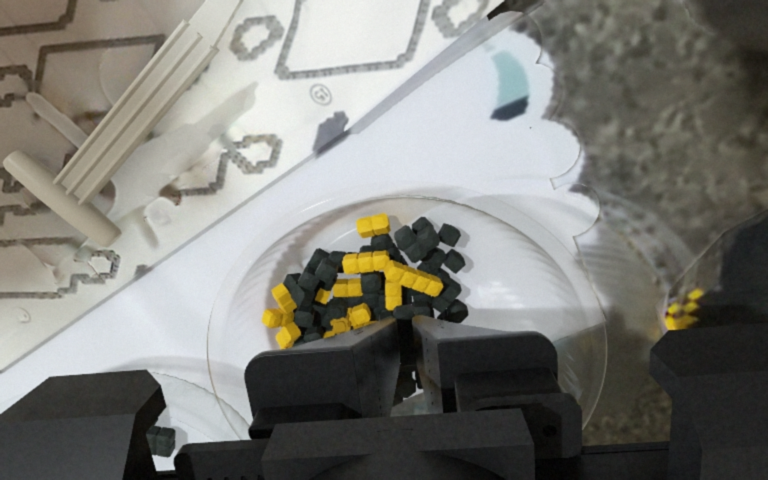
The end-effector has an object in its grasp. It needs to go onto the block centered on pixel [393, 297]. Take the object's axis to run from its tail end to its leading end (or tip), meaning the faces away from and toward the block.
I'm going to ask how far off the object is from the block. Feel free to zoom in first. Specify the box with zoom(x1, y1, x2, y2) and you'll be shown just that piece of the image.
zoom(340, 250, 460, 370)
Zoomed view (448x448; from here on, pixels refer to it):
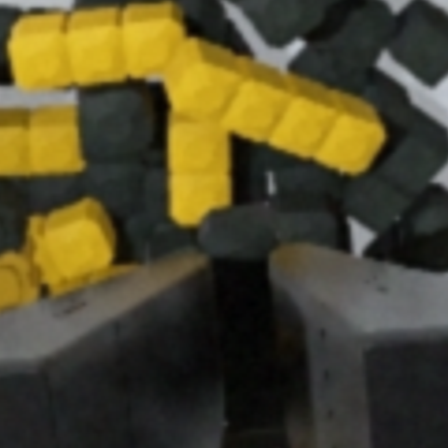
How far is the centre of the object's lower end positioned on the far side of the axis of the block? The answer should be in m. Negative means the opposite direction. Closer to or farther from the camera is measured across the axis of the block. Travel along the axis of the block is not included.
0.000
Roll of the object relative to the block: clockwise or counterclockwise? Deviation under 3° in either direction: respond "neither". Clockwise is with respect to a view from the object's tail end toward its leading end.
counterclockwise
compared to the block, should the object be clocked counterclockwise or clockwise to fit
clockwise
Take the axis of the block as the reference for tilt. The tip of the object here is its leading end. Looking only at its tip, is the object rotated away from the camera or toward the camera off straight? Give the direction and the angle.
Away from the camera, 10°
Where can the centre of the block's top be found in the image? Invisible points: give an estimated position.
(199, 177)
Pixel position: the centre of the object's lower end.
(249, 304)
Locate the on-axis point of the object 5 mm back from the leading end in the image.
(249, 323)
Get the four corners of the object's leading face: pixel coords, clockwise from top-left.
(198, 208), (276, 201), (299, 398), (223, 405)
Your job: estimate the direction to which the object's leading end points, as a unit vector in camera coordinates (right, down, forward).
[0.05, -0.21, 0.98]
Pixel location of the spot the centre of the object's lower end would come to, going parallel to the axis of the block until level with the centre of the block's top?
(247, 175)
